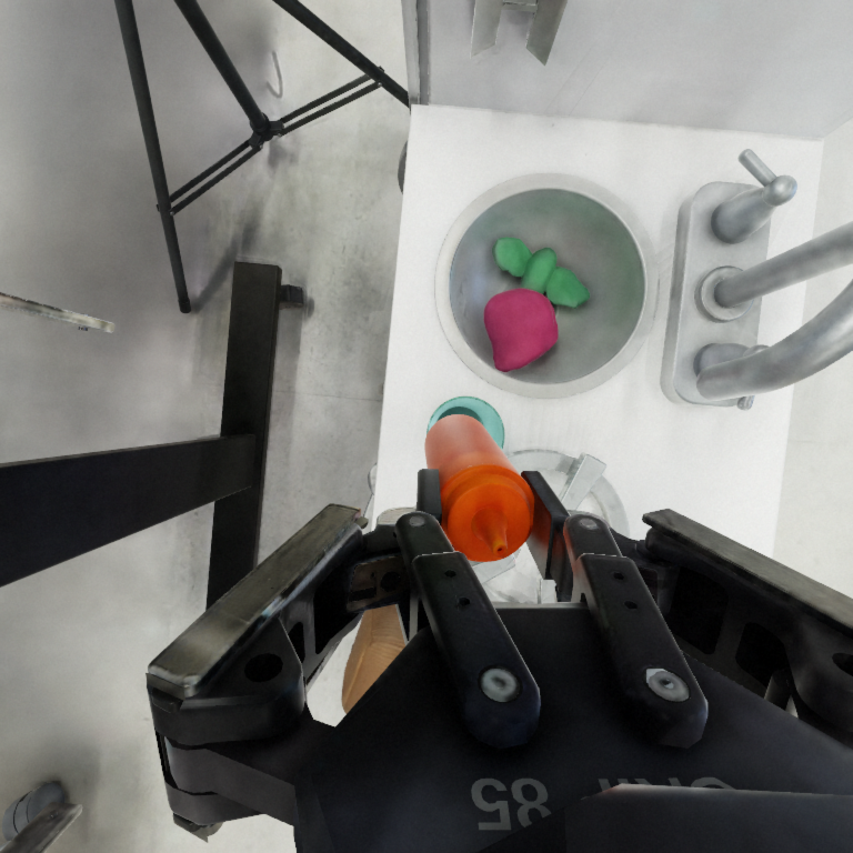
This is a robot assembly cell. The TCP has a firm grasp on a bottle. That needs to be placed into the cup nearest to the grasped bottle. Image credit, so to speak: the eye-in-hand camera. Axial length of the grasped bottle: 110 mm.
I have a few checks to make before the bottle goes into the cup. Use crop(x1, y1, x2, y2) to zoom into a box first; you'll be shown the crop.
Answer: crop(340, 350, 560, 570)
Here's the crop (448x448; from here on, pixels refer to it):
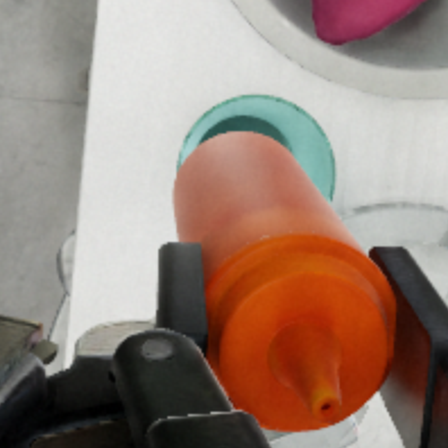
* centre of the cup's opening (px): x=256, y=174
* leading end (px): x=238, y=195
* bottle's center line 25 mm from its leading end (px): x=251, y=225
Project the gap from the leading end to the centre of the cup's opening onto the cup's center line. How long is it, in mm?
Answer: Hard to tell from nearly end-on: roughly 17 to 46 mm. A look from the side would help.
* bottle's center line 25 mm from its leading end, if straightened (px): x=244, y=203
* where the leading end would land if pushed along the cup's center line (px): x=231, y=185
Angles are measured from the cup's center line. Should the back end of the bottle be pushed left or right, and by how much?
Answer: Left, 4°
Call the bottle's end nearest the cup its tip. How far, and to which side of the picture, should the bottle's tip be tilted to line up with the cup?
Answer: 4° to the right
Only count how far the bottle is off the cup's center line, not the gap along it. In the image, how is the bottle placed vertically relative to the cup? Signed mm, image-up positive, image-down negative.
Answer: -3.4 mm
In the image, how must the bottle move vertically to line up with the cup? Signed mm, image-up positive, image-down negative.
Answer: +3.4 mm
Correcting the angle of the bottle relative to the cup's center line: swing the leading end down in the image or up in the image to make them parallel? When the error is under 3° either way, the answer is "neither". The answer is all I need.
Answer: down
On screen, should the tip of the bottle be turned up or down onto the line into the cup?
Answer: down
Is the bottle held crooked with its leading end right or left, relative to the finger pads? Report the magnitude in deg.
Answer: 1° left
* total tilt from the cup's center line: 12°
